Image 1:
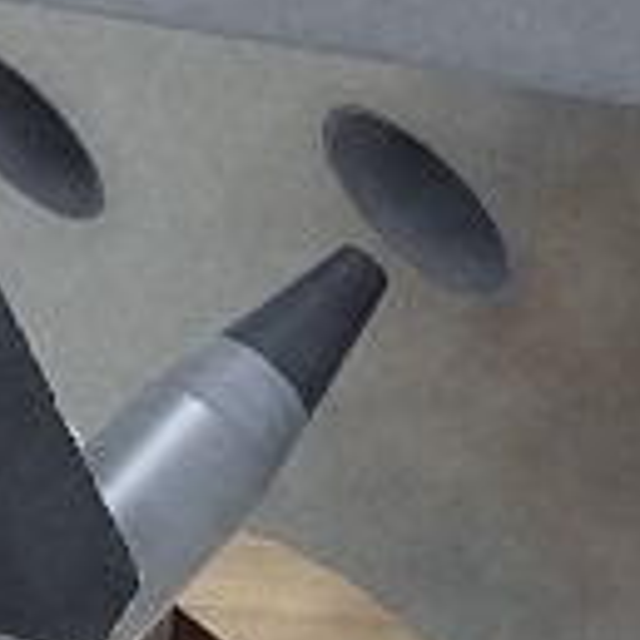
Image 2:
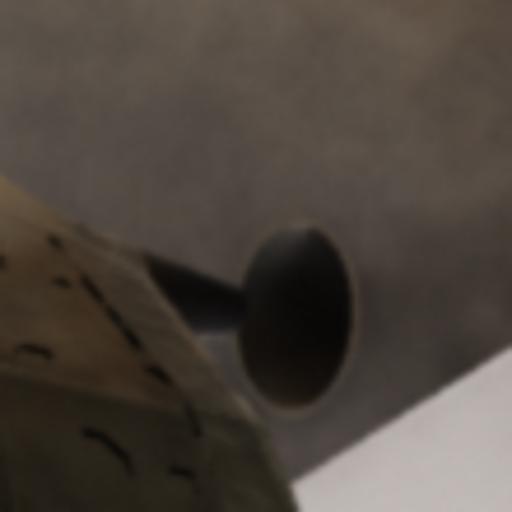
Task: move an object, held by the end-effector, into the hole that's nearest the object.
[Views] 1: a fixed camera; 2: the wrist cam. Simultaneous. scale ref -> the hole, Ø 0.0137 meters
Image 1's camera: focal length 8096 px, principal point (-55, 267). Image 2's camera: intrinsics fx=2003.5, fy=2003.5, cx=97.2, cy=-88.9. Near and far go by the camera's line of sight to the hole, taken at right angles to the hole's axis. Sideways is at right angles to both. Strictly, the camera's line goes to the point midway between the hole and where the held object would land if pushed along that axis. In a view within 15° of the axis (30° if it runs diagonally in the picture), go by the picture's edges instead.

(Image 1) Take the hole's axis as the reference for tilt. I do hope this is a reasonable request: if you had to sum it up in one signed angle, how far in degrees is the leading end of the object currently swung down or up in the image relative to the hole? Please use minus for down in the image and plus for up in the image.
+2°
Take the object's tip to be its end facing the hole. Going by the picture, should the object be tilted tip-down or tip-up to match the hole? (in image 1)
tip-down
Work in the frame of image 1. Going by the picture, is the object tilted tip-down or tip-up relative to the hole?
tip-up
